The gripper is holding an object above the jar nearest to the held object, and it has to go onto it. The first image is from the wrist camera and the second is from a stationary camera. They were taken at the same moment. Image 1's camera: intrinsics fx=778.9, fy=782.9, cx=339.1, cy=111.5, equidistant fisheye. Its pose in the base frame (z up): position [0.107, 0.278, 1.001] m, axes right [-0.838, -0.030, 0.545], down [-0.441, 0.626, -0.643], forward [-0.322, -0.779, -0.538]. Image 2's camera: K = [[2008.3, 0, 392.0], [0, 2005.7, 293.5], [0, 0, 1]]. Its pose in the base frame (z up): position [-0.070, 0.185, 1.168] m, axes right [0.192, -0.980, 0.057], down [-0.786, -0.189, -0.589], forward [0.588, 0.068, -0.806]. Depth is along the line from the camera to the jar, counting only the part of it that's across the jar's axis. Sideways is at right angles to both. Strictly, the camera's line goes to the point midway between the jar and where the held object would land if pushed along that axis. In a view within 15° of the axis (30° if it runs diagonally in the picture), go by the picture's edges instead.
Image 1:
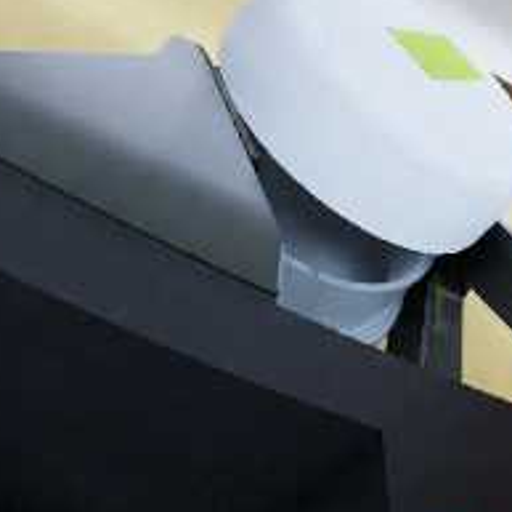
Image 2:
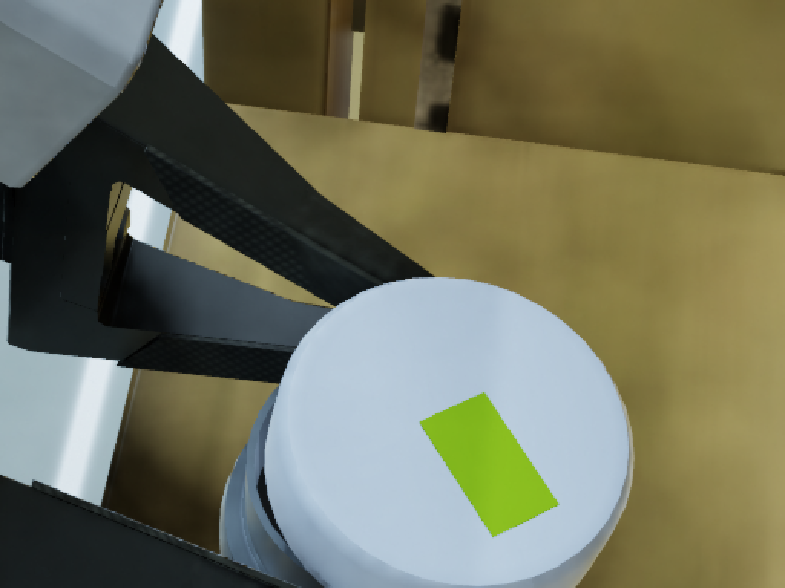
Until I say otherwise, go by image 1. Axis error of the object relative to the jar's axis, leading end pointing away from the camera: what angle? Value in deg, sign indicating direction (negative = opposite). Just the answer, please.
-8
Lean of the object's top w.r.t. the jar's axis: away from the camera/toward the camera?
Away
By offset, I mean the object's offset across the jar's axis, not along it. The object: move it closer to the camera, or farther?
Closer
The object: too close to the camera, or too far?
Too far
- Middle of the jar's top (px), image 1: (325, 163)
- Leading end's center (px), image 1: (354, 128)
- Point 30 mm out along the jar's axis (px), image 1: (460, 9)
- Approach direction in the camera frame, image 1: [-0.55, 0.64, 0.54]
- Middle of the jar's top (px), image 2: (398, 464)
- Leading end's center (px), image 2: (438, 474)
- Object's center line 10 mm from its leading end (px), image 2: (453, 439)
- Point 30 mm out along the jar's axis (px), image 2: (413, 336)
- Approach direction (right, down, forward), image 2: [-0.06, 0.59, 0.81]
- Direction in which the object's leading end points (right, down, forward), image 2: [-0.17, 0.52, 0.83]
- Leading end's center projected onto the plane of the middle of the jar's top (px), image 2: (436, 487)
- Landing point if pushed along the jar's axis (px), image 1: (341, 143)
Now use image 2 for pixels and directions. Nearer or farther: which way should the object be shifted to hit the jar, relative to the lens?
Farther
